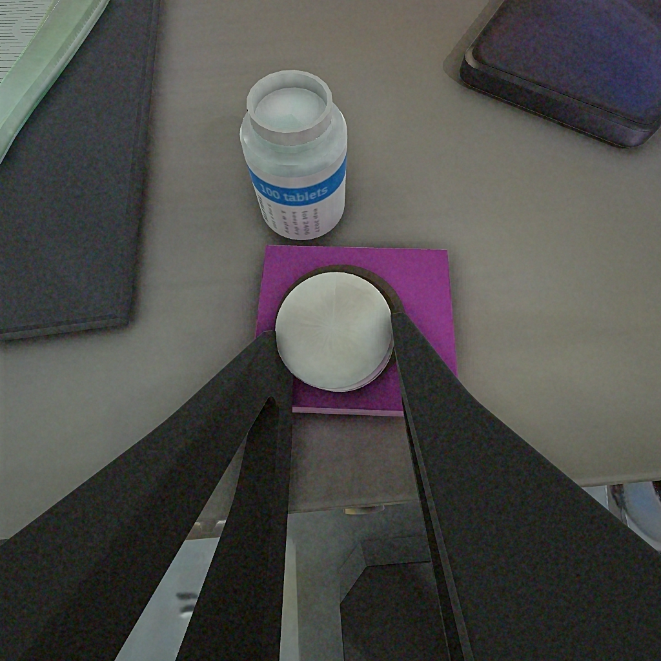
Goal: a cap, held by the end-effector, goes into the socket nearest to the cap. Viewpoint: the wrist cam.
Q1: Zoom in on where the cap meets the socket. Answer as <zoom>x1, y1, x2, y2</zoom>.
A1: <zoom>230, 180, 490, 440</zoom>
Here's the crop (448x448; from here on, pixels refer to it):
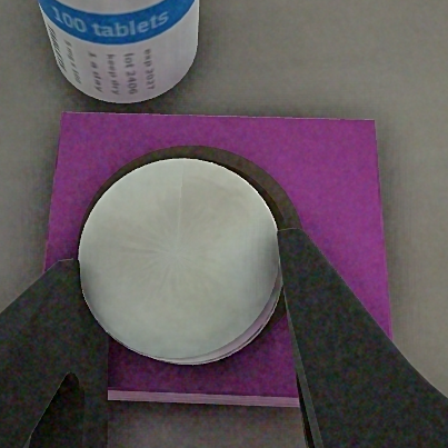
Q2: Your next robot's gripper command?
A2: Tilt the cap's top 8° right and 8° to the far side, pivoting on its leading end. Shift the cap 0.0051 m to the far side. Then guide it straight in.
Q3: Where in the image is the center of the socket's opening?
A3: x=191, y=245
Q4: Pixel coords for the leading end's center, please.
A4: x=188, y=270
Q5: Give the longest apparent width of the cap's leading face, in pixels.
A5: 185 px
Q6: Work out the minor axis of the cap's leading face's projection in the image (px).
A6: 180 px
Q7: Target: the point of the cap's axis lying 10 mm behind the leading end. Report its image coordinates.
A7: x=177, y=257
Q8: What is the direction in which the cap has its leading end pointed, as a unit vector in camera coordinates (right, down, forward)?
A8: [0.17, 0.19, 0.97]
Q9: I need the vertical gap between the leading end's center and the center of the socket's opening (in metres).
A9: 0.0029 m
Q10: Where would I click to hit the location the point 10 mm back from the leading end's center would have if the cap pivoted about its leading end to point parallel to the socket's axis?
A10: x=189, y=247
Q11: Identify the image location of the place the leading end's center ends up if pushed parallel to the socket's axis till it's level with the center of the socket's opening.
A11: x=188, y=276
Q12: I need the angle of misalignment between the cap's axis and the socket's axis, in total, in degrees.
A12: 12°
